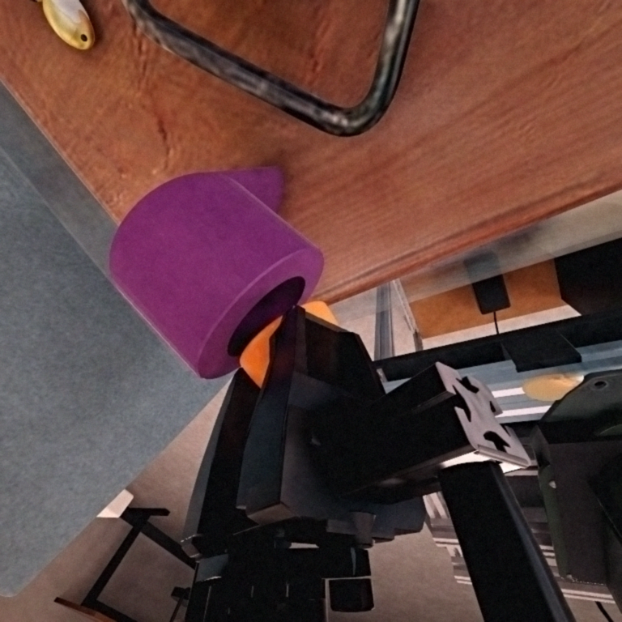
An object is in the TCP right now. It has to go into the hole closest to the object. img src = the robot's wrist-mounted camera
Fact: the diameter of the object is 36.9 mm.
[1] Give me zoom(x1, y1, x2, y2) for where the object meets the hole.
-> zoom(190, 250, 340, 400)
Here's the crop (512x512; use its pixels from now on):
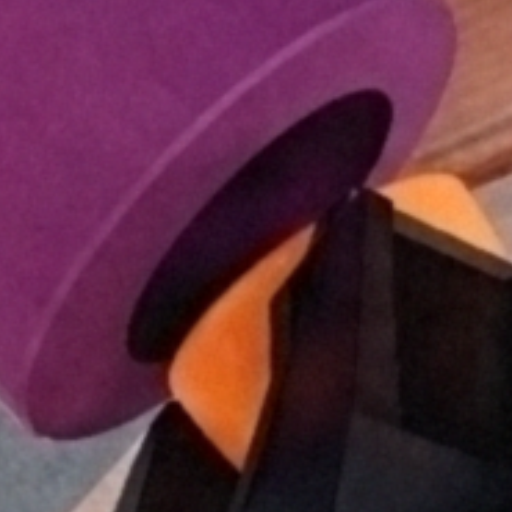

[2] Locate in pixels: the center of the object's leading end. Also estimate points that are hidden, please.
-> (316, 277)

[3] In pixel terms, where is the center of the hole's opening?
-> (270, 230)

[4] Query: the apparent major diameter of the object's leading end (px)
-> 347 px

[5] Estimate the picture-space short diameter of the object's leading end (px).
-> 105 px

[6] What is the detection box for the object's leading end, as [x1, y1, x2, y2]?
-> [162, 162, 450, 382]

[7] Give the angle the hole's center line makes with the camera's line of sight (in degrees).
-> 72.7°

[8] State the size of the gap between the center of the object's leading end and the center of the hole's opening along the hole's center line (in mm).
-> 6.5 mm

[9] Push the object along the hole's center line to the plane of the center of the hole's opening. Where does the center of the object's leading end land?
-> (273, 237)

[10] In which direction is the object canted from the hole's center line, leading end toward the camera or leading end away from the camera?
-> Away

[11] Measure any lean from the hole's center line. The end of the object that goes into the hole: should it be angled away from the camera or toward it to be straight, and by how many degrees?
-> Toward the camera, 4.9°

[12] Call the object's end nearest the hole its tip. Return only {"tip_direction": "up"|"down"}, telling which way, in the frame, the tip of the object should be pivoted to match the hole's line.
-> {"tip_direction": "down"}

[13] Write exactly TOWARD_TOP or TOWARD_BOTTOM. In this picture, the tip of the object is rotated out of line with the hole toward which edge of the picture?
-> TOWARD_TOP

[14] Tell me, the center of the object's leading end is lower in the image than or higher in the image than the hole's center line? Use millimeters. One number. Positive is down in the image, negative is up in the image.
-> +0.4
